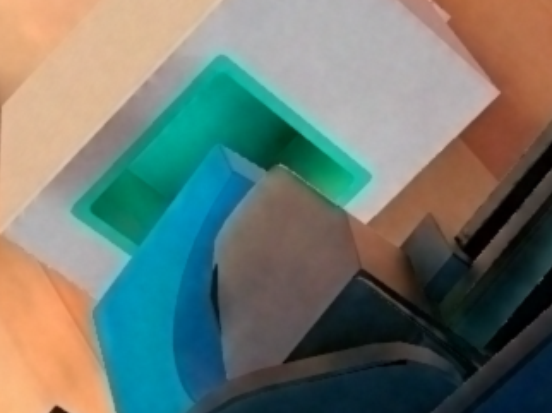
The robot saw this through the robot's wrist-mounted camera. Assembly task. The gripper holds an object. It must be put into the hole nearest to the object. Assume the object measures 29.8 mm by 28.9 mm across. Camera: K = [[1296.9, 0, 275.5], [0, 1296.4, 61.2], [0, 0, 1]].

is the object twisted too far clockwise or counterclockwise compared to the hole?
counterclockwise
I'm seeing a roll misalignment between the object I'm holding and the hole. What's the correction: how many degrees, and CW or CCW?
6° CW
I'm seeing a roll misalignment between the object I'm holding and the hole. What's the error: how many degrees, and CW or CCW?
6° CCW
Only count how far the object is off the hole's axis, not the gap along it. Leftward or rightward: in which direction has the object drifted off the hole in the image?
Leftward
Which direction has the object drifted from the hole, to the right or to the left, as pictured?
It has drifted to the left.
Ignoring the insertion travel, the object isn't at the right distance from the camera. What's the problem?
It's too close to the camera.
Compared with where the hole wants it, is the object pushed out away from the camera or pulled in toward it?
Pulled in
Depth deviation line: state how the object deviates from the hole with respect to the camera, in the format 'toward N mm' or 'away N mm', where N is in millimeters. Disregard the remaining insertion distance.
toward 2.4 mm
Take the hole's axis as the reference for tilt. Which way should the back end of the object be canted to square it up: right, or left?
It should be canted left.
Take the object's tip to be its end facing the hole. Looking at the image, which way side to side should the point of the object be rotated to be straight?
Right
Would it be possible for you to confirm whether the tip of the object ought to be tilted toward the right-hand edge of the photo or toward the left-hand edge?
It ought to be tilted toward the right-hand edge.
